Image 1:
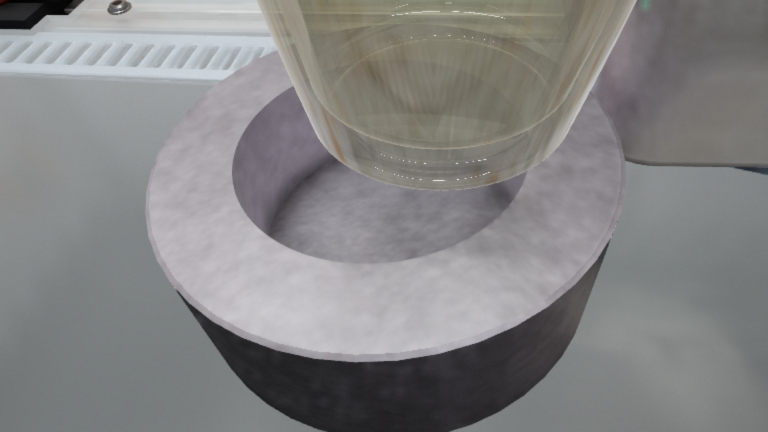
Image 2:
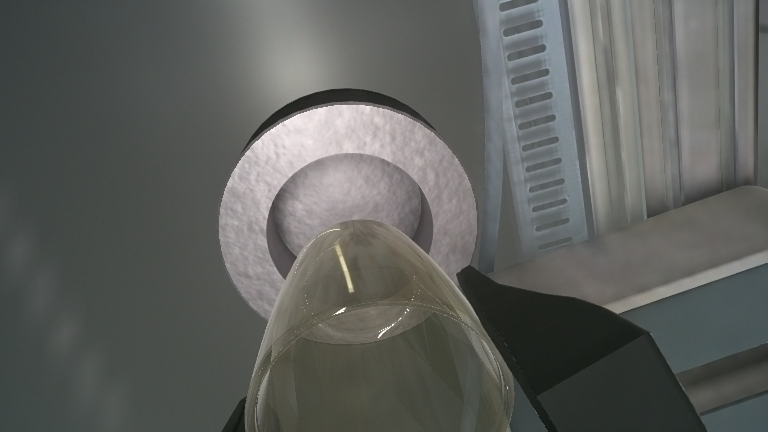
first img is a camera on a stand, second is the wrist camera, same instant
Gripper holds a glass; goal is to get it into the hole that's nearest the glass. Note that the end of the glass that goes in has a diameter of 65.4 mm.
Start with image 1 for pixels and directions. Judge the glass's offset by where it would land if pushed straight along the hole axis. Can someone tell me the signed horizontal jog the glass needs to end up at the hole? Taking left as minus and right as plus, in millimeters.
-14.2 mm

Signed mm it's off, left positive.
-14.2 mm

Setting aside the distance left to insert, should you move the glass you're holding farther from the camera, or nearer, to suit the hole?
Farther

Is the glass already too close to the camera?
Yes

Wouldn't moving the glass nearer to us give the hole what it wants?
No
